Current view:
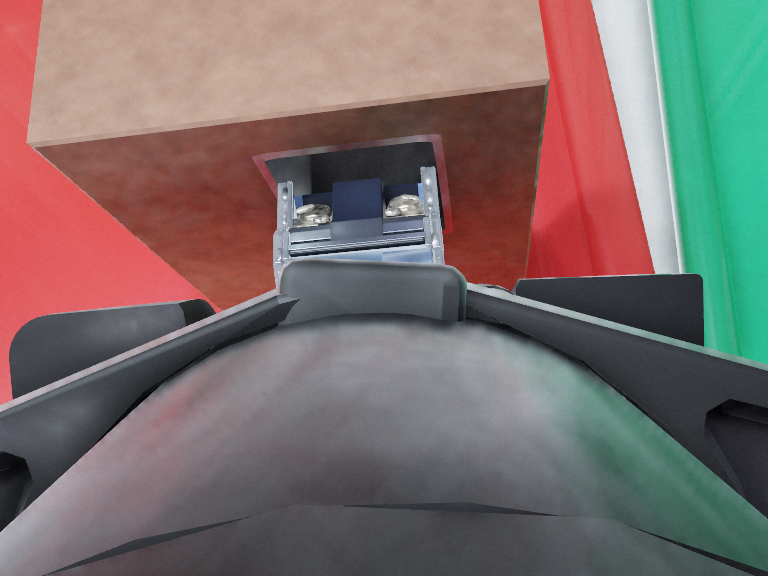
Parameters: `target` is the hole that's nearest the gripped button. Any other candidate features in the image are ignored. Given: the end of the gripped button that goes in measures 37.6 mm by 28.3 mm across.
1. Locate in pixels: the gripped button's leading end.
[366, 212]
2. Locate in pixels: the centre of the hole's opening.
[364, 199]
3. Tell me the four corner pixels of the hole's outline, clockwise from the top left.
[262, 159], [432, 140], [446, 230], [312, 244]
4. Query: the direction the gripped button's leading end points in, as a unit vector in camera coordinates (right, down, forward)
[-0.06, -0.92, 0.39]
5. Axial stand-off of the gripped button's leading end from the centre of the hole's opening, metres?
0.0027 m
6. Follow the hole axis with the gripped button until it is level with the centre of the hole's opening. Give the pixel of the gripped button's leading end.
[366, 200]
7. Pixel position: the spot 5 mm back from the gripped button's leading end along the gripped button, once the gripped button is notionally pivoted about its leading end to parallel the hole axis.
[367, 236]
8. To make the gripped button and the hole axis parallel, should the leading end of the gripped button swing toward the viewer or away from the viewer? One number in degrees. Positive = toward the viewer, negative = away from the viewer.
4
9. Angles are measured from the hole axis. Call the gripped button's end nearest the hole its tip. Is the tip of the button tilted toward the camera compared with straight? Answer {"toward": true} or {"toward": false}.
{"toward": false}
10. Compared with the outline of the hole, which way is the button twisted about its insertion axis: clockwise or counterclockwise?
It's twisted clockwise.
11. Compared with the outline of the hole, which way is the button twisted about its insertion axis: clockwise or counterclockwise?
It's twisted clockwise.
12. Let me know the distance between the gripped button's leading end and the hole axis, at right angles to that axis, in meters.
0.0006 m
